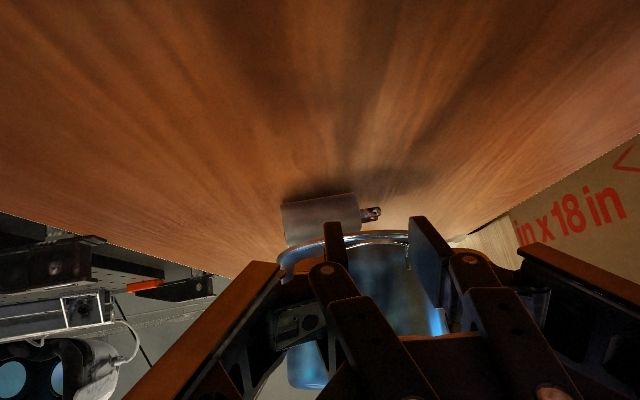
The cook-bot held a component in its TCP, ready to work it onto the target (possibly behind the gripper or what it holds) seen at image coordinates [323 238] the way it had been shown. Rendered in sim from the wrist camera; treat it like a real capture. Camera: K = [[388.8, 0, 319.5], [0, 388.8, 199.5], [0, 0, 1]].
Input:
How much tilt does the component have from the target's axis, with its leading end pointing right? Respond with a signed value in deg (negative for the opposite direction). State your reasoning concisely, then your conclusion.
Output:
Leading end at (357, 253)
20 mm back along its center line: (361, 287)
If it were straight, that would be at (364, 287)
The difference has a component of 3.2 px left
At about 1.73 px/mm, that's 3.2 / 1.73 = 1.8 mm
Its rear end leans asin(1.8 / 20) = 5° that way, so its leading end points right
Answer: +5
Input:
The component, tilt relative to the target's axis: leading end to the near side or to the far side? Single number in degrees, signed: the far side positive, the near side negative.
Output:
+6
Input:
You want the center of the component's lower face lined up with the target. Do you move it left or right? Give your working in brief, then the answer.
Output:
Leading end at (357, 253), target at (323, 238)
Gap along the axis ≈ 14.9 mm
Pushed straight on, it lands at (352, 229)
Its miss has a component of 30.6 px right
Scale that way ≈ 1.61 px/mm
Offset = 30.6 / 1.61 = 19.0 mm
Answer: left
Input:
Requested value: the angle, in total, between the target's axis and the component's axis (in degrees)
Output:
8
